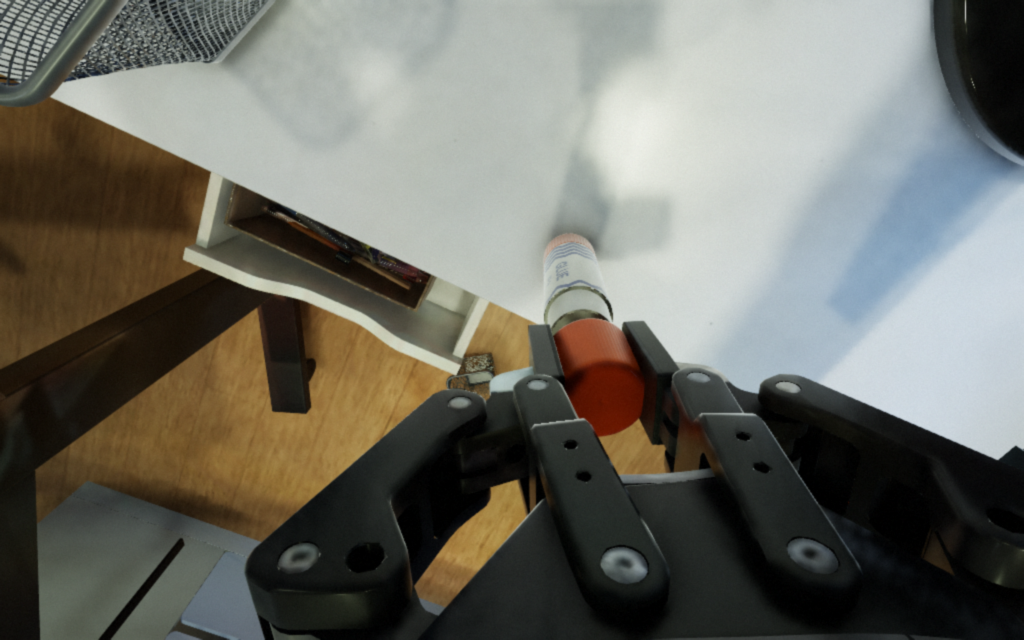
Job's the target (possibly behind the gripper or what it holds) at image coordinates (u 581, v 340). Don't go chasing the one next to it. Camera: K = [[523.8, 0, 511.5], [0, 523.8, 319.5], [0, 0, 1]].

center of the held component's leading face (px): (587, 355)
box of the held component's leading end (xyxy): [545, 318, 629, 389]
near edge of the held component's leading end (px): (581, 318)
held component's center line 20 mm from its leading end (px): (599, 392)
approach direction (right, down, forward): [0.05, -0.40, 0.91]
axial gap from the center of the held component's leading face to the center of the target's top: 17.0 mm
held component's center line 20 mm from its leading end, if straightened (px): (592, 387)
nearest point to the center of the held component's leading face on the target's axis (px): (585, 363)
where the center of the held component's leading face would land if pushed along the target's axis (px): (583, 332)
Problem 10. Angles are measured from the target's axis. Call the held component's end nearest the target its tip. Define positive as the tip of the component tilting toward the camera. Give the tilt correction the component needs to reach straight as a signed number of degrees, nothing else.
-6
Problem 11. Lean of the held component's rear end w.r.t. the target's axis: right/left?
right
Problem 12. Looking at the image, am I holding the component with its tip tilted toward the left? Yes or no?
Yes
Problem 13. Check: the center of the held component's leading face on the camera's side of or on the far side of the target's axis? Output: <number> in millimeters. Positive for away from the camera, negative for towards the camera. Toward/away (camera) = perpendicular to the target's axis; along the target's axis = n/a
-2.8
